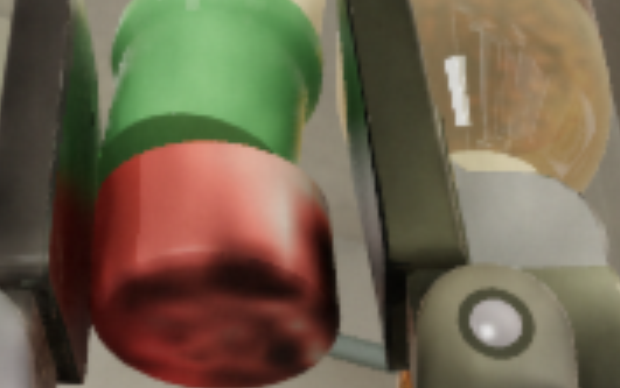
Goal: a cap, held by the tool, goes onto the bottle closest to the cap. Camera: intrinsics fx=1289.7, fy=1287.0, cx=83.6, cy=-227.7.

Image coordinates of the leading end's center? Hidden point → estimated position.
(211, 214)

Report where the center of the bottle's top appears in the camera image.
(193, 190)

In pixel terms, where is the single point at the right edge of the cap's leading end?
(329, 225)

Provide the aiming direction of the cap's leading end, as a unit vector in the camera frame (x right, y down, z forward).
[0.09, -0.60, 0.80]

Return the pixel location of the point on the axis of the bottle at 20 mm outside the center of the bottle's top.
(167, 348)

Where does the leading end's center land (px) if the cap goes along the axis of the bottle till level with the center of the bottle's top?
(214, 195)

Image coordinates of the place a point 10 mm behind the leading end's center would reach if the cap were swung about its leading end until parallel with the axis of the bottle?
(200, 291)

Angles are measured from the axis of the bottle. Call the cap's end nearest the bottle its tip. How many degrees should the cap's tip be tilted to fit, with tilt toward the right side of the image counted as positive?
7°

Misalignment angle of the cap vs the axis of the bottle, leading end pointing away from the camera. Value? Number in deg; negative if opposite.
-9

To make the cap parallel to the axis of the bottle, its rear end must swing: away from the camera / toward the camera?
Toward
